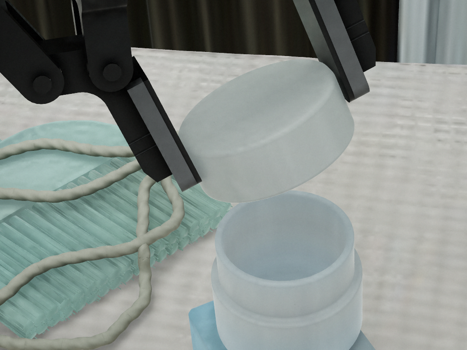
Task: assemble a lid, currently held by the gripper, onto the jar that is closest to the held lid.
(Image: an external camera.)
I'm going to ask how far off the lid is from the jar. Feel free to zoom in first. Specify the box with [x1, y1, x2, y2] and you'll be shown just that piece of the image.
[170, 40, 460, 330]
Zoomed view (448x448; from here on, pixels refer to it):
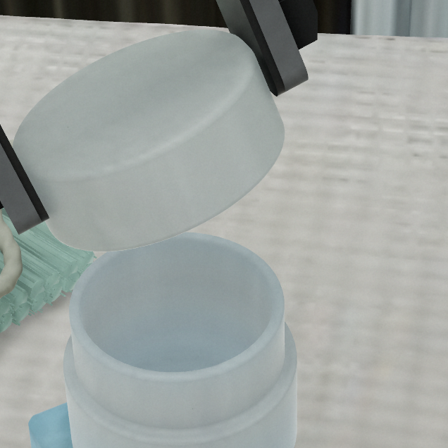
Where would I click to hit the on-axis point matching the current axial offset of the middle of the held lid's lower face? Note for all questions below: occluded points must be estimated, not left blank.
(168, 174)
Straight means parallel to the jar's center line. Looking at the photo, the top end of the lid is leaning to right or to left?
left
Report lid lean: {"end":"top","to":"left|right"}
{"end":"top","to":"left"}
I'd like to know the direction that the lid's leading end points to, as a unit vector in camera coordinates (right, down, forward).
[0.39, 0.80, 0.46]
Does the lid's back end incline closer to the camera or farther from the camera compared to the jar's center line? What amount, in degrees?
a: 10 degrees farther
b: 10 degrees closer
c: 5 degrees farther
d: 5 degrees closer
a
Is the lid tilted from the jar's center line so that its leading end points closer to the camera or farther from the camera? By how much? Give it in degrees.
closer, 10 degrees
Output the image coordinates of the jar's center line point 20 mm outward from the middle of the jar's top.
(171, 228)
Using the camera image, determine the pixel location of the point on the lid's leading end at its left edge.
(48, 218)
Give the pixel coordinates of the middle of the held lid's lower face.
(165, 175)
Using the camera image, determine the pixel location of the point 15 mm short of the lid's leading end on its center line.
(136, 112)
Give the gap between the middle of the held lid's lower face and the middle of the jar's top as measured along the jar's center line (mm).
34 mm
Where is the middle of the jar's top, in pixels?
(176, 301)
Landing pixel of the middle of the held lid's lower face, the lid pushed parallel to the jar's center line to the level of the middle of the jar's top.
(173, 301)
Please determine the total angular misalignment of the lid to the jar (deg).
21 degrees
